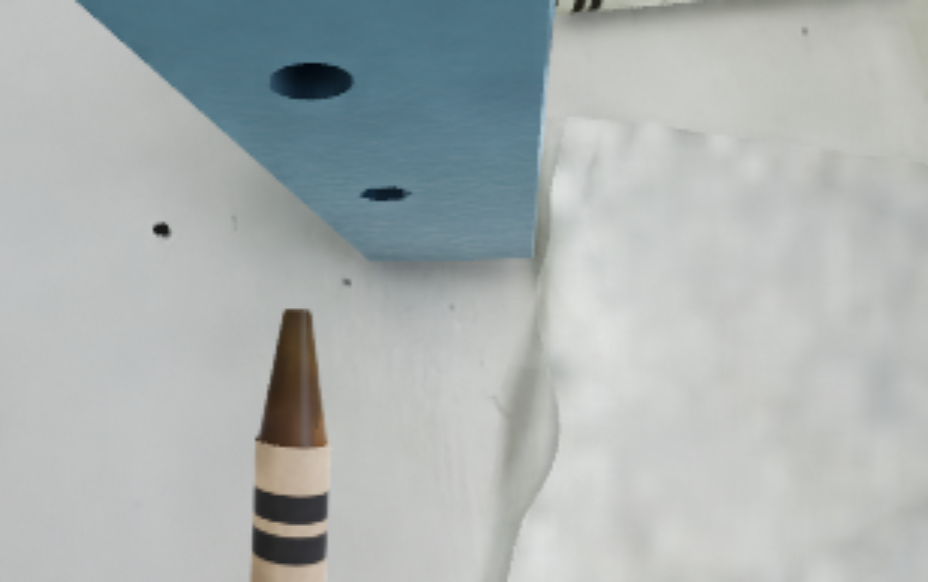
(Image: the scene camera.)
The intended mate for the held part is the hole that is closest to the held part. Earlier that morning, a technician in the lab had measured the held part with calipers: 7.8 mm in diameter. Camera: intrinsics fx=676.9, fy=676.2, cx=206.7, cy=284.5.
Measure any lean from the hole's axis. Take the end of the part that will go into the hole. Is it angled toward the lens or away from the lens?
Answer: Toward the lens
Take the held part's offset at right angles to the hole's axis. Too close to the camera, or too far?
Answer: Too close.
